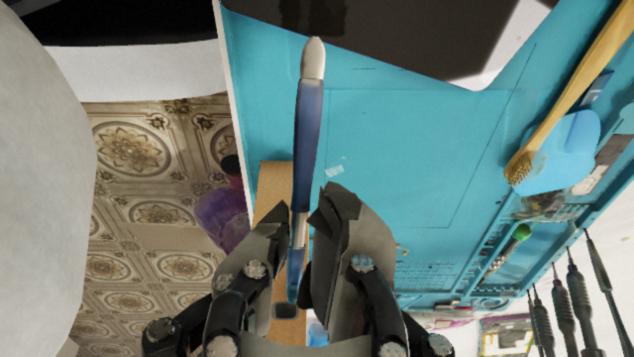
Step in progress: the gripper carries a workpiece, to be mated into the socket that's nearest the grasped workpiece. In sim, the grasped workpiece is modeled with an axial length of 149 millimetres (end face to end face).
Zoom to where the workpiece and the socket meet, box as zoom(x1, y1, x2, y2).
zoom(240, 250, 340, 350)
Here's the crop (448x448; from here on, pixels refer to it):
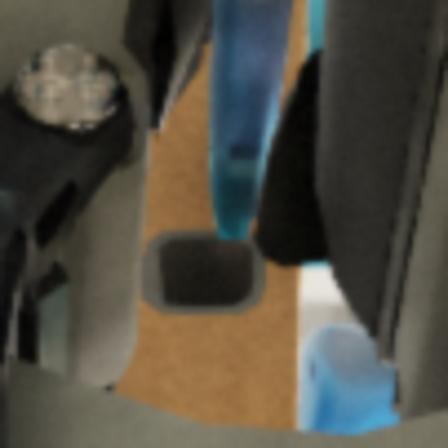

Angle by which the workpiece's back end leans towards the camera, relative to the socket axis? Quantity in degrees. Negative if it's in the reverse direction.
-7

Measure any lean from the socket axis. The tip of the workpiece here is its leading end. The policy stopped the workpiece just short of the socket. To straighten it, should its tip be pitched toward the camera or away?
Its tip should be pitched away from the camera.

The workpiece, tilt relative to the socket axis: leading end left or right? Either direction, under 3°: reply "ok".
Left

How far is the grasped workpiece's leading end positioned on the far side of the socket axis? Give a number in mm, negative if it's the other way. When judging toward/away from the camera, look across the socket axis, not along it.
1.1

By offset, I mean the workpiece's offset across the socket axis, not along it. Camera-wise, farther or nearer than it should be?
Farther

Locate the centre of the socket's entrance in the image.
[203, 271]

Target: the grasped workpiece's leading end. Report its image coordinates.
[232, 235]

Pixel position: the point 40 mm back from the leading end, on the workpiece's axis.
[250, 31]

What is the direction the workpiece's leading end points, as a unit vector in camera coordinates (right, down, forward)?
[-0.09, 0.75, 0.65]

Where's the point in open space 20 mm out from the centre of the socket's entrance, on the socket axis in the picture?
[198, 200]

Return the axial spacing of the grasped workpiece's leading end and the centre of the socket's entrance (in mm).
7.3 mm

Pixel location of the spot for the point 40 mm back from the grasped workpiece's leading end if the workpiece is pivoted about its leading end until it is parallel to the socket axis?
[225, 74]

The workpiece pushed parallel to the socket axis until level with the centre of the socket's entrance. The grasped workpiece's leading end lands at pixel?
[234, 260]
